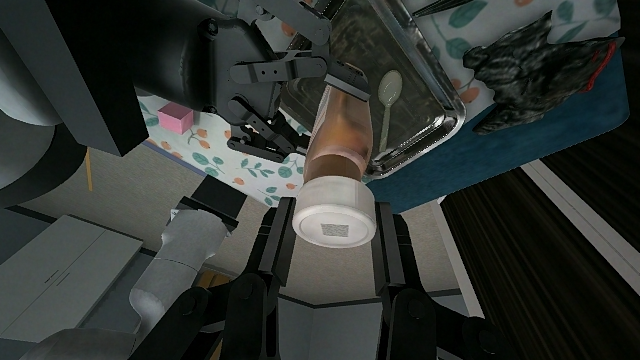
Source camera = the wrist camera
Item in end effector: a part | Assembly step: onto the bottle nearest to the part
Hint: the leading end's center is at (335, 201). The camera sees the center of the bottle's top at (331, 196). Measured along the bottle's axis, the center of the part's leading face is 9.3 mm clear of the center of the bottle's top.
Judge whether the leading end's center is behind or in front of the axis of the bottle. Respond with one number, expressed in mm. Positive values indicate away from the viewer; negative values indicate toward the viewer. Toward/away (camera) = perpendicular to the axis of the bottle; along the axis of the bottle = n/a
-7.6
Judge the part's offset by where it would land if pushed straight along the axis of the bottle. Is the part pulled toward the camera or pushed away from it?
pulled
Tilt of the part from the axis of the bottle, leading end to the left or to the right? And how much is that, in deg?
1° left
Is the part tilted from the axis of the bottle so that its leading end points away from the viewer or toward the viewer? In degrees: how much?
2° toward
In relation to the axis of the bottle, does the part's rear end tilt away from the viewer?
Yes
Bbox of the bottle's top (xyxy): [301, 175, 361, 213]
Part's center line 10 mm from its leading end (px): (334, 217)
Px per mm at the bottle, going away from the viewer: 1.0
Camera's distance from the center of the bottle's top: 11.6 cm
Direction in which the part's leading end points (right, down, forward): [0.11, -0.74, 0.67]
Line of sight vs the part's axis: 54°
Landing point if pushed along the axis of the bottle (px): (336, 188)
